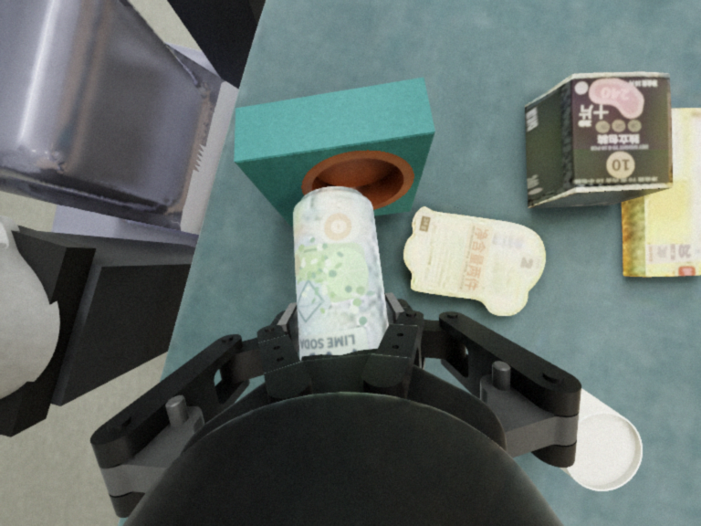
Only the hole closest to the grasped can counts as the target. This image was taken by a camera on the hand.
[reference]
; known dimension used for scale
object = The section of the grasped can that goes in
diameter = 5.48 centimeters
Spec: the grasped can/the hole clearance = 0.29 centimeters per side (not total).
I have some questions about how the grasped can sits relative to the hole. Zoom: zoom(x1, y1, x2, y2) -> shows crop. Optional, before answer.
zoom(220, 120, 500, 400)
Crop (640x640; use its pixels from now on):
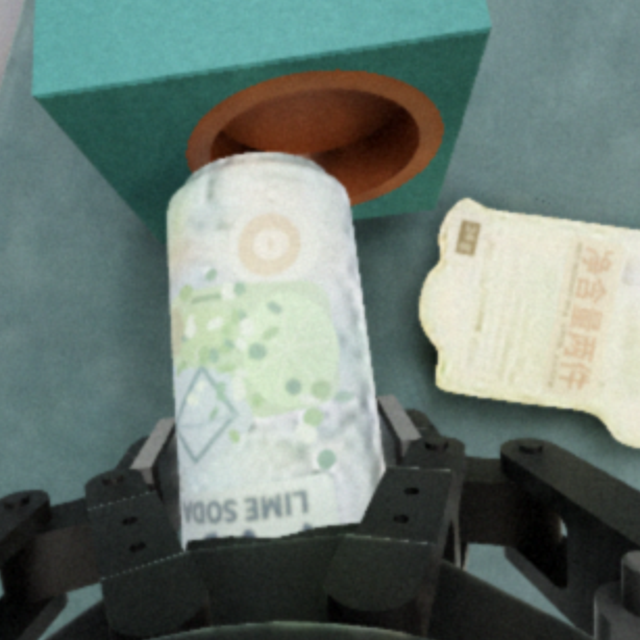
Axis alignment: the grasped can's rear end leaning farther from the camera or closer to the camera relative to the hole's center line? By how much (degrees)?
1° farther
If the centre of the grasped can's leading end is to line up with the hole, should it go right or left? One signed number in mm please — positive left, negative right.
-18.0
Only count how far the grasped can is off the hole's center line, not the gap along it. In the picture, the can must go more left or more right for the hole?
More right
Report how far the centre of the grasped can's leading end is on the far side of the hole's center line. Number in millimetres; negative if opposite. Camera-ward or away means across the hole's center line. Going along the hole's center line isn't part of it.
9.1
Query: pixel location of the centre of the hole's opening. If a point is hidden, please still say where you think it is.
(314, 156)
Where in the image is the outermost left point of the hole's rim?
(211, 166)
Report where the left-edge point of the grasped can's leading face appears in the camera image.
(184, 196)
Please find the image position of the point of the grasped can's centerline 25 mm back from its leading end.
(264, 266)
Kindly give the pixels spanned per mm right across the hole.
3.4
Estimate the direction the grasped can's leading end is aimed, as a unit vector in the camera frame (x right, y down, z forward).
[-0.10, -0.97, 0.24]
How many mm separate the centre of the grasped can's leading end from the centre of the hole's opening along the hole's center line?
3.7 mm
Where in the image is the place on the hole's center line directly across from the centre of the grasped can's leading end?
(316, 168)
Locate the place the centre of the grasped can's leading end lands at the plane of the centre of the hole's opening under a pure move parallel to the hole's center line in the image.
(256, 178)
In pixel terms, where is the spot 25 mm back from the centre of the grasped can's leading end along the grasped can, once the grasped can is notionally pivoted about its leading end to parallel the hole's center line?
(263, 265)
